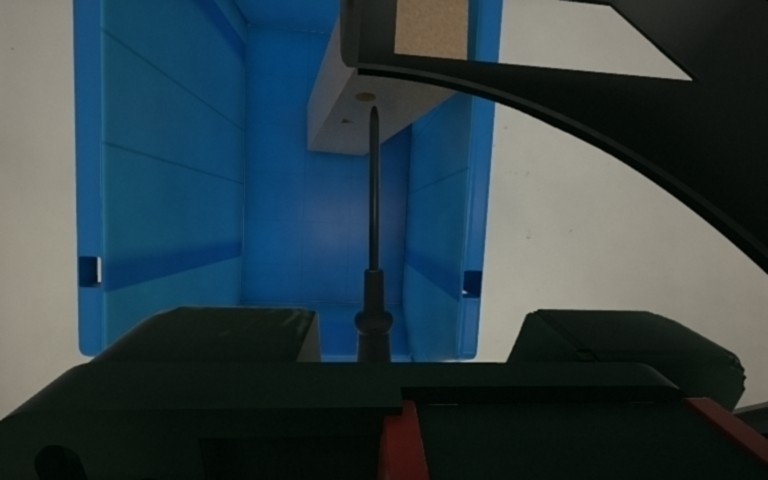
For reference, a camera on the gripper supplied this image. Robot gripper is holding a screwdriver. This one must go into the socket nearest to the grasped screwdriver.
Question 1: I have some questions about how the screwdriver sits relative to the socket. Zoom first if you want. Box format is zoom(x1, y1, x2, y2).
zoom(300, 50, 430, 180)
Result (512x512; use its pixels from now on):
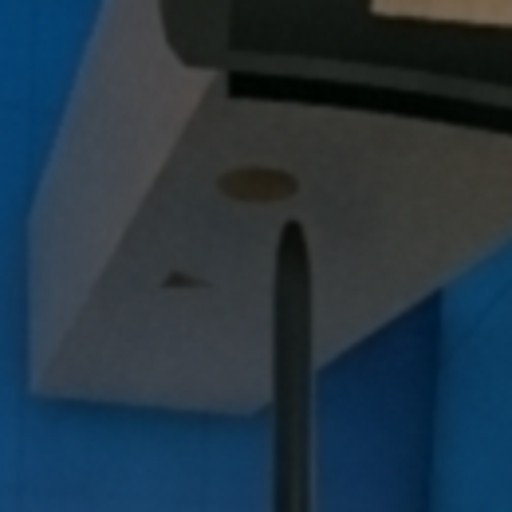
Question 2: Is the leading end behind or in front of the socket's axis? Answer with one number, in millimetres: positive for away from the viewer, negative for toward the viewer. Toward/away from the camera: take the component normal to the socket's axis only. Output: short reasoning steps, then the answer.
Leading end at (292, 220), socket at (258, 185)
Gap along the axis ≈ 3.9 mm
Pushed straight in, it lands at (292, 179)
Its miss has a component of 7.1 px toward the viewer
Scale that way ≈ 4.38 px/mm
Offset = 7.1 / 4.38 = 1.6 mm
Answer: -1.6
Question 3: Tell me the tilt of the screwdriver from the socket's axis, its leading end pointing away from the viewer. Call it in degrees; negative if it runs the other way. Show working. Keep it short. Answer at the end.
Leading end at (292, 220)
20 mm back along its center line: (292, 427)
If it were straight, that would be at (291, 426)
The difference has a component of 0.6 px away from the viewer
At about 2.18 px/mm, that's 0.6 / 2.18 = 0.3 mm
Its rear end leans asin(0.3 / 20) = 1° that way, so its leading end points toward the viewer
Answer: -1
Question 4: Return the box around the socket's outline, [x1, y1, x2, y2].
[216, 167, 299, 203]
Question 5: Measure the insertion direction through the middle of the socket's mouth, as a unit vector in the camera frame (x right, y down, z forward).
[0.01, -1.00, -0.07]
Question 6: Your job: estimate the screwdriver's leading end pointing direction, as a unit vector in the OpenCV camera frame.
[0.00, -1.00, -0.08]
